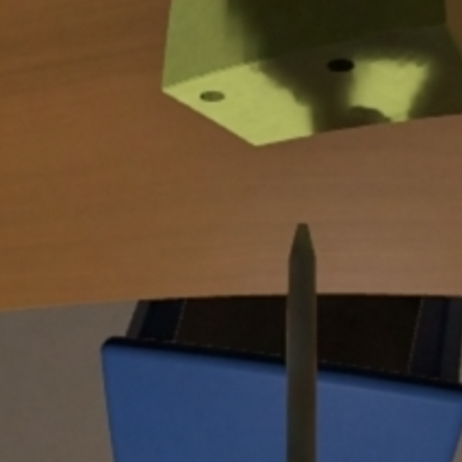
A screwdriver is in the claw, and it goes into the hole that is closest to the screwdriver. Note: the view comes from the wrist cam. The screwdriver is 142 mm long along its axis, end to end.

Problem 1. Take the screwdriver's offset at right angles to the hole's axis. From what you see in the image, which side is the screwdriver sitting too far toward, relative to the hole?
The left
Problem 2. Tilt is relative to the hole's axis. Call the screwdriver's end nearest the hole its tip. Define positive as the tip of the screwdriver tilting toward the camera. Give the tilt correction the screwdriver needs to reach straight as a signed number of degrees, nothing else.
14
